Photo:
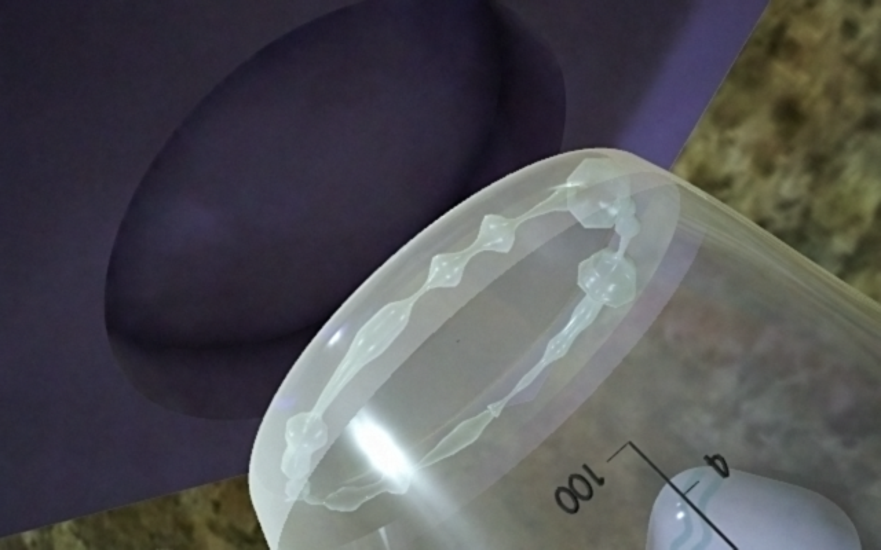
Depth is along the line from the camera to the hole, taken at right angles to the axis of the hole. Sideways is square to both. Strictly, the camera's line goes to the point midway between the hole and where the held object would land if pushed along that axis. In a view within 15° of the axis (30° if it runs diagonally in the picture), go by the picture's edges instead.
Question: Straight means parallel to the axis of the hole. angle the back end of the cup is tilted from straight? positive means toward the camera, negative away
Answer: -9°
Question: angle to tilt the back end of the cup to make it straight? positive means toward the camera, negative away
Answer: +9°
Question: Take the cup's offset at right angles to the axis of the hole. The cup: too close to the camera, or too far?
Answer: Too far
